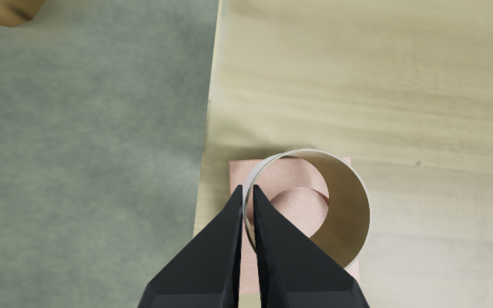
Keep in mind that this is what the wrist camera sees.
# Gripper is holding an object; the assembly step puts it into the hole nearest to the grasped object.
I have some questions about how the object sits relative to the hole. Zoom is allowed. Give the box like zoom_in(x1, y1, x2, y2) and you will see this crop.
zoom_in(130, 28, 410, 308)
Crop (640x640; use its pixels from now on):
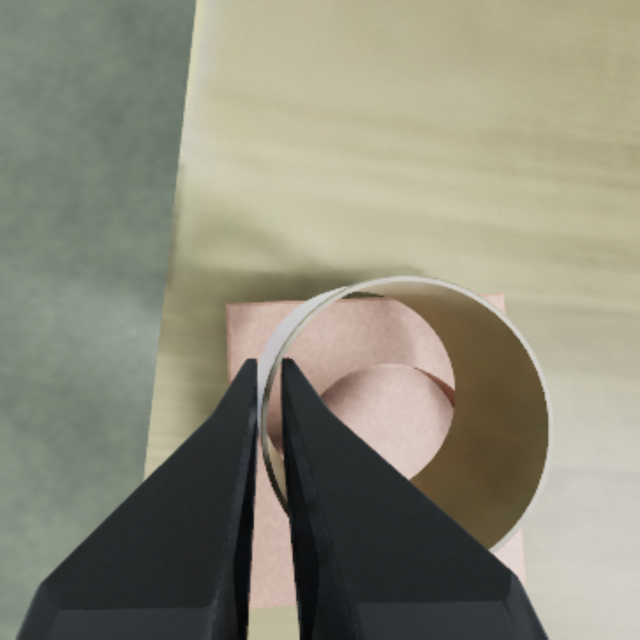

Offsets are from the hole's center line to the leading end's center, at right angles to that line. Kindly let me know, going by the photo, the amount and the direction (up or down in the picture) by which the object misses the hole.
Up, 32.2 mm

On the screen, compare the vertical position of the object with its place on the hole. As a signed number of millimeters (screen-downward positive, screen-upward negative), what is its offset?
-32.2 mm

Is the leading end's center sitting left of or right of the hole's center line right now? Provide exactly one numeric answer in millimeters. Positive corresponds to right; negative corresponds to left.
-18.1

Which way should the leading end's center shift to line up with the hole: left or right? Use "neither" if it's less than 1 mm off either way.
right

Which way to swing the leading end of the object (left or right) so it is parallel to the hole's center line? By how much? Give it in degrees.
0 degrees

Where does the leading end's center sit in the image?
[358, 391]

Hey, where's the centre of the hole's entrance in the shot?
[391, 460]

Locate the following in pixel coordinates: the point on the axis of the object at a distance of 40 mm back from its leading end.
[398, 416]

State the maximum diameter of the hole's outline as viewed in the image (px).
197 px

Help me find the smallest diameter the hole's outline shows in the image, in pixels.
188 px

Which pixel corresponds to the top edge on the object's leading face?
[356, 287]

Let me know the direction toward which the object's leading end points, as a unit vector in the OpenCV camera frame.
[-0.06, 0.08, 1.00]

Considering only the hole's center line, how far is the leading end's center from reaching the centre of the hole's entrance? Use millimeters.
15.7 mm

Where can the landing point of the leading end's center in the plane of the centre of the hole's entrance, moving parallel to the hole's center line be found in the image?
[347, 383]
